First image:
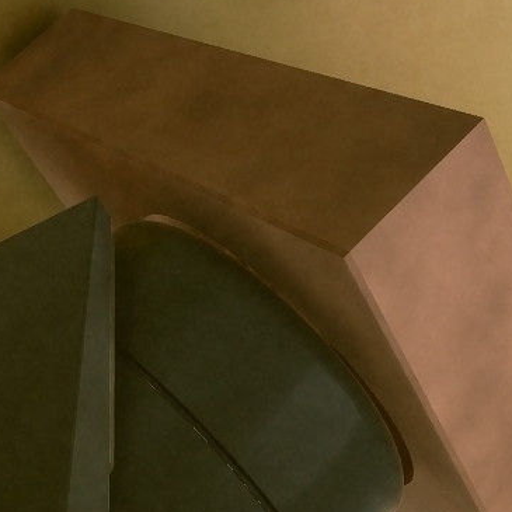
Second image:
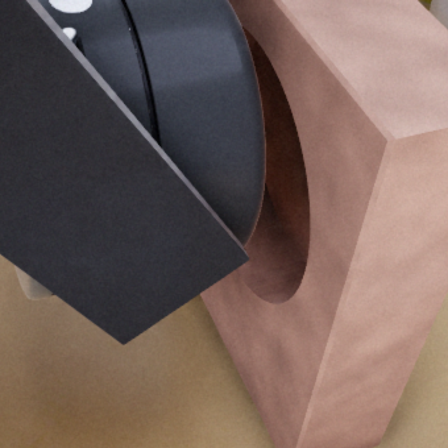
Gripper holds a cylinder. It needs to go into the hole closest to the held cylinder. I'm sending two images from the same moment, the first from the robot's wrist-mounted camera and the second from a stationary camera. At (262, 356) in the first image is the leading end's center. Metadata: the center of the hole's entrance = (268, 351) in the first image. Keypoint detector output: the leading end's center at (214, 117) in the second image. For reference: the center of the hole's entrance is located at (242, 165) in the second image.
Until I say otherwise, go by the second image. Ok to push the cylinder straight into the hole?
No. Swing the cylinder's tail end 3° down in the image, pivoting on its leading end. Move the cylinder 10 mm down in the image. Then guide it straight in.
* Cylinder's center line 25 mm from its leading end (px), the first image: (138, 478)
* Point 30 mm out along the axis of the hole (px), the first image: (129, 491)
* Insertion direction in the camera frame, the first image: [0.71, -0.67, 0.21]
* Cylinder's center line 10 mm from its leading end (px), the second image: (165, 124)
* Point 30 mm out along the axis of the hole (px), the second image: (93, 197)
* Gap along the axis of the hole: 4 mm
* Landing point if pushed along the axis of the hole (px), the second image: (231, 114)
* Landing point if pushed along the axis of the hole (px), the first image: (279, 339)
